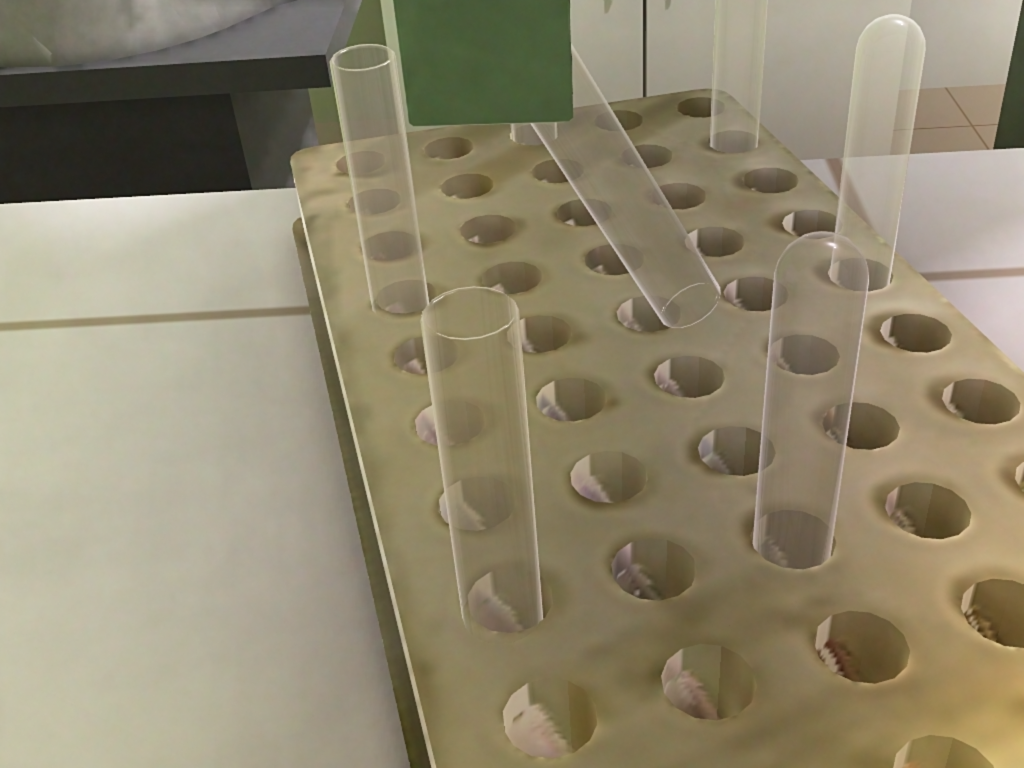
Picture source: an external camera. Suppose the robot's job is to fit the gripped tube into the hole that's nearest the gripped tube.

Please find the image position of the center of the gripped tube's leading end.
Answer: [691, 305]

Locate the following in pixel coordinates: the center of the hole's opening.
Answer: [689, 376]

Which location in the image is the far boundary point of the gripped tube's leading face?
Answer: [690, 285]

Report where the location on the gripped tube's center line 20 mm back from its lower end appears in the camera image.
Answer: [635, 217]

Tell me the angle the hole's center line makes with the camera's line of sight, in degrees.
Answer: 53

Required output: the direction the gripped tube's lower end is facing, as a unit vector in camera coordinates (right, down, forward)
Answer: [0.53, 0.66, 0.53]

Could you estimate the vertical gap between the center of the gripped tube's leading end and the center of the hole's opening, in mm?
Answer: 14.6

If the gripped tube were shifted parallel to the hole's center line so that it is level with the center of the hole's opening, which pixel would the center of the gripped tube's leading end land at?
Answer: [689, 374]

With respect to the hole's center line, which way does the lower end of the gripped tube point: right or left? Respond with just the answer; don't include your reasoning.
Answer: Right

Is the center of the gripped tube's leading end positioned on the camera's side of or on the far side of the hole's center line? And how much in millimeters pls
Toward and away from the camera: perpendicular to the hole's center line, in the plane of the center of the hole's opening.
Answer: 0.5 mm to the far side

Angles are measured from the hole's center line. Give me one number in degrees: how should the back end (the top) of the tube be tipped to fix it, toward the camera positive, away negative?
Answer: -5°

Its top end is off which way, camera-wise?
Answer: Toward the camera.
